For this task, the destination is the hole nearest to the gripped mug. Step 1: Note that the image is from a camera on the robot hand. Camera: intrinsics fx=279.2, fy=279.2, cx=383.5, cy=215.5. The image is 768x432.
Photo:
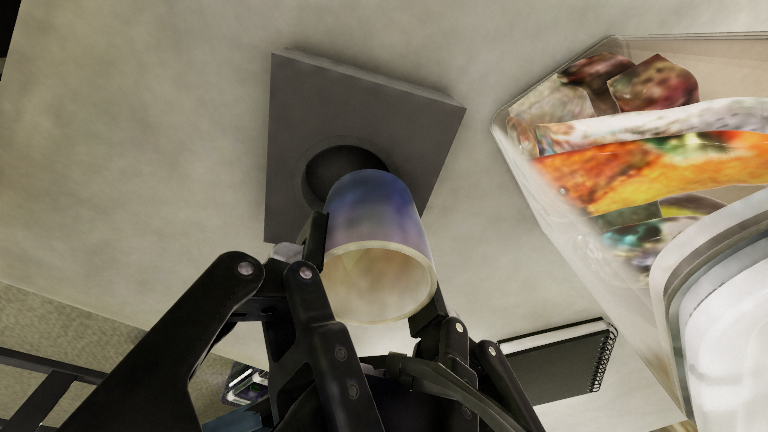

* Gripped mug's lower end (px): [369, 204]
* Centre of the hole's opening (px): [347, 188]
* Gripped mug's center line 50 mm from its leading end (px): [371, 263]
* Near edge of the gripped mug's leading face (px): [371, 167]
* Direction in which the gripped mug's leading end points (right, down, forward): [-0.05, -0.63, 0.78]
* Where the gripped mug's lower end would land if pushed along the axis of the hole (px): [369, 197]
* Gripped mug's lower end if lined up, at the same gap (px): [347, 195]
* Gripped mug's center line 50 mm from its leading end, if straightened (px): [373, 259]
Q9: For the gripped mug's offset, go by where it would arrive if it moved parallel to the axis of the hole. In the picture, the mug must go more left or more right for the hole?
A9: More left
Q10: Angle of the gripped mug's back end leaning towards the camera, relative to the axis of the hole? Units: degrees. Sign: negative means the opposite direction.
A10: -4
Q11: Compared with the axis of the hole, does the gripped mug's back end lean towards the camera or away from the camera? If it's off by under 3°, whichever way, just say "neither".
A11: Away
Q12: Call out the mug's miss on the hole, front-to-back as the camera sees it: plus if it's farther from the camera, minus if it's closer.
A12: +6.7 mm
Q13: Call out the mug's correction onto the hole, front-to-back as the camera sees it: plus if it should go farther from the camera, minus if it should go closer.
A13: -6.7 mm
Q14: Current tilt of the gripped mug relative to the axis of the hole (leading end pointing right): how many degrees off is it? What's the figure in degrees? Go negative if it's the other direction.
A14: +1
